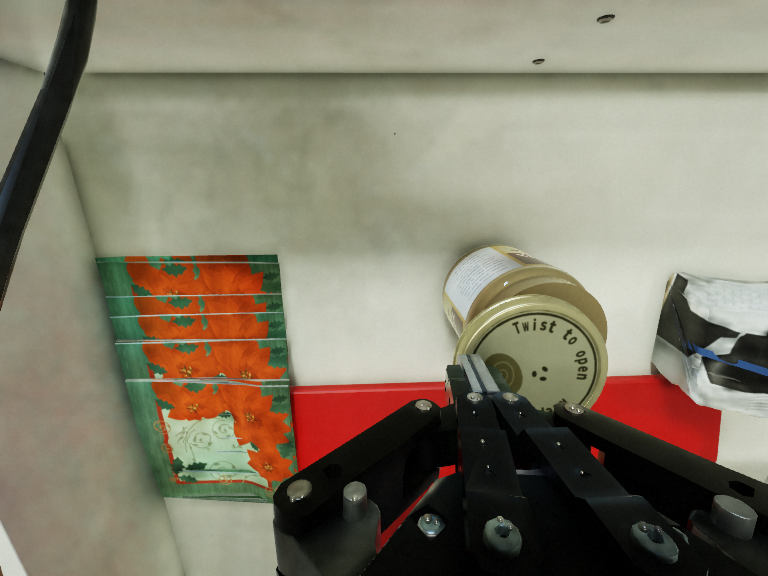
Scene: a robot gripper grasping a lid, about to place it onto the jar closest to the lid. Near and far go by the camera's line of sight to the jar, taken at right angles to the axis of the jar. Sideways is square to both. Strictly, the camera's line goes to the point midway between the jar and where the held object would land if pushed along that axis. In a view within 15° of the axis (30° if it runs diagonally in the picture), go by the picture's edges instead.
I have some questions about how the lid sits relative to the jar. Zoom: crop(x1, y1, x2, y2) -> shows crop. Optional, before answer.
crop(390, 220, 670, 500)
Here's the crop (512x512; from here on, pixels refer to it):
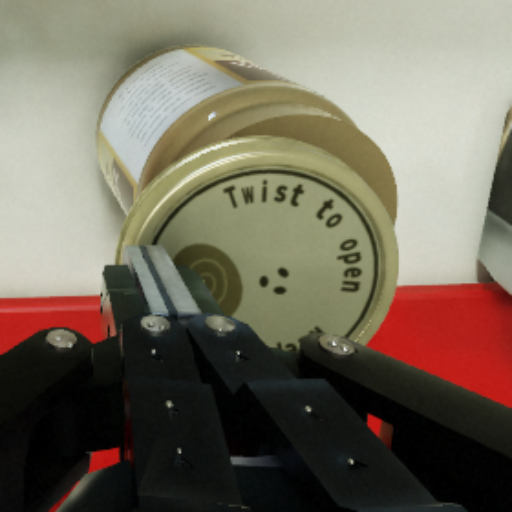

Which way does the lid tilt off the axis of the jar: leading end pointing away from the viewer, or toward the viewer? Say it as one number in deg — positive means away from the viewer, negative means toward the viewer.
+7

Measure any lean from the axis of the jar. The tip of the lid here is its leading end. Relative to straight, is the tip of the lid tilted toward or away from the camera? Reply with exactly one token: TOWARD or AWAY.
AWAY

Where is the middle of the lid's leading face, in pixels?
(248, 263)

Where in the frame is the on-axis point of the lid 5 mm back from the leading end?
(254, 272)

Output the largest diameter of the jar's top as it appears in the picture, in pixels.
241

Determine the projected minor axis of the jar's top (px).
197

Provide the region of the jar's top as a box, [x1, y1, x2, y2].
[167, 114, 398, 323]

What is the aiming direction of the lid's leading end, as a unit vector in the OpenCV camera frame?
[0.04, -0.23, 0.97]

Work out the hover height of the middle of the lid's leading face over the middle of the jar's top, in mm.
8

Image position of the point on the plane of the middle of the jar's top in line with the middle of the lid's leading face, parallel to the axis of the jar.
(235, 249)

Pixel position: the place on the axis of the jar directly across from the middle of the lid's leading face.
(298, 238)
